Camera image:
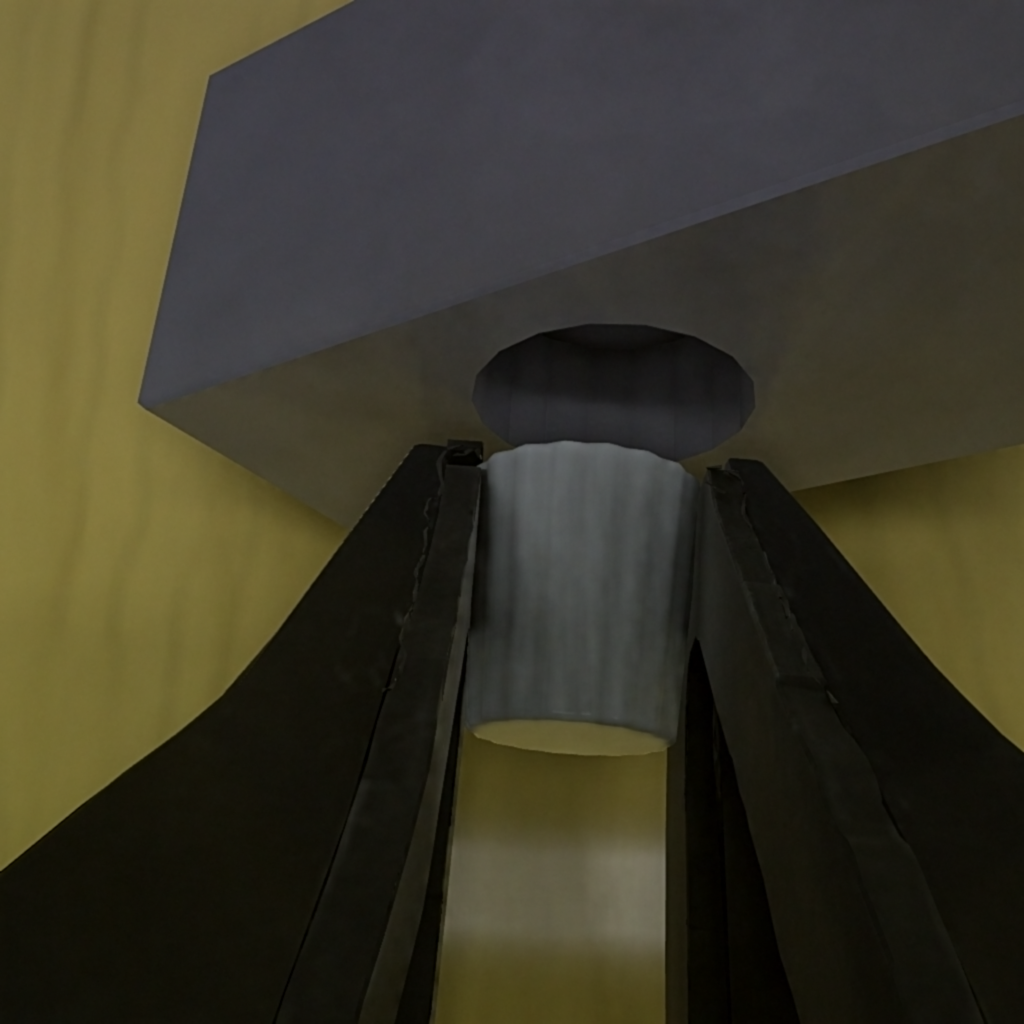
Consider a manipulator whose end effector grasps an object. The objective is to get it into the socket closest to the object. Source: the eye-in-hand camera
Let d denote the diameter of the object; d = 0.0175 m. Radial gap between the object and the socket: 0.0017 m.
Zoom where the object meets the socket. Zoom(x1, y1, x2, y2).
zoom(370, 200, 990, 820)
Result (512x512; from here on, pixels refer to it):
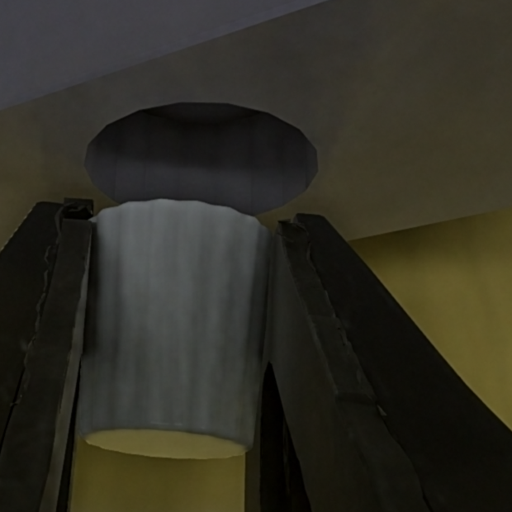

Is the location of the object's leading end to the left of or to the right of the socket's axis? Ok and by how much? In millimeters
Left, 1.8 mm

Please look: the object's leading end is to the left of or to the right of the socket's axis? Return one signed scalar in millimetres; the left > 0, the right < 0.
1.8

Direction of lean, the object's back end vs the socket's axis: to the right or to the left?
Left

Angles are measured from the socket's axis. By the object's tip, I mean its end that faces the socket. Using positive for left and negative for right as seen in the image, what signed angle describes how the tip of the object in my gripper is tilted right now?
-2°

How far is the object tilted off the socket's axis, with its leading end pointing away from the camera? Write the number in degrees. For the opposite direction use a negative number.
-5

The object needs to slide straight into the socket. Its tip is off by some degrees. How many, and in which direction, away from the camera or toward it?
5 degrees, toward the camera.

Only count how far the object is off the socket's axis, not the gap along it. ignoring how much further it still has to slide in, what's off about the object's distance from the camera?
it's too far

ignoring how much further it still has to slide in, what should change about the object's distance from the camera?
make it closer
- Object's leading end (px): (178, 234)
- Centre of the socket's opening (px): (200, 168)
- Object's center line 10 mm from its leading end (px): (171, 340)
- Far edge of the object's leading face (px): (178, 266)
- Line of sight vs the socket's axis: 59°
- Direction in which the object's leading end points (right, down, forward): [0.08, -0.94, 0.34]
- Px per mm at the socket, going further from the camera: 5.7
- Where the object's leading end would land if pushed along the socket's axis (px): (179, 191)
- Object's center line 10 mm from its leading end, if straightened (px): (174, 337)
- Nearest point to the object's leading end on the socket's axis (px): (199, 212)
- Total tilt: 6°
